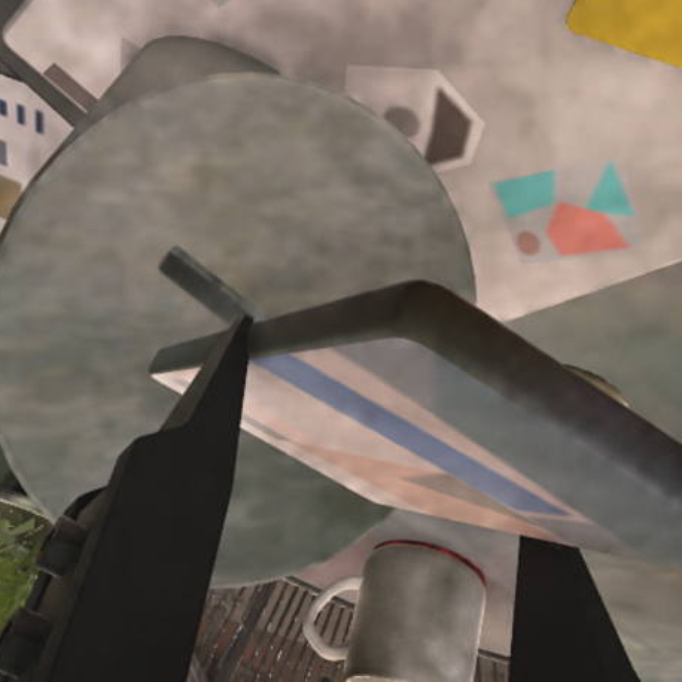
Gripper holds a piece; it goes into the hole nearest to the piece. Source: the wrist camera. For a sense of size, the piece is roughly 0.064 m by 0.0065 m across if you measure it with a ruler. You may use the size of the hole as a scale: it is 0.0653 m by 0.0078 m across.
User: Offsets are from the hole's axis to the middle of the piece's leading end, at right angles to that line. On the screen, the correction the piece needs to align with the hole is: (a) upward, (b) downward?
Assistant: (a) upward

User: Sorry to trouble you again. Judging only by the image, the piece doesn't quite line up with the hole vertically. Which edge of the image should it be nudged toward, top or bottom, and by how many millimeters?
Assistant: Top, 16.9 mm

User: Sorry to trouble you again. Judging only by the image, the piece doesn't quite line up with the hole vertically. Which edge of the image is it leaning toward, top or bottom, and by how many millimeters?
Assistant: Bottom, 16.9 mm

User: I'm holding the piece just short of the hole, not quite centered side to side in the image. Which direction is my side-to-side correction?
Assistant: Rightward.

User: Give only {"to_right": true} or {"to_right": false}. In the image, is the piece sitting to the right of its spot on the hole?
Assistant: {"to_right": false}

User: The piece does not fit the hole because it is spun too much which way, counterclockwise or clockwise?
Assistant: counterclockwise

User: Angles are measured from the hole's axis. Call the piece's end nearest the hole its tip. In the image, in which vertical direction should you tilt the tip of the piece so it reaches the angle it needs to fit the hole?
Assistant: Up

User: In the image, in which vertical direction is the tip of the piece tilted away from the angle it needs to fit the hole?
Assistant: Down

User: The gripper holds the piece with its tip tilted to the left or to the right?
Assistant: The tip is tilted to the left.

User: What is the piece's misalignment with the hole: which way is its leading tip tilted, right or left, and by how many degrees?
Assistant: Left, 3 degrees
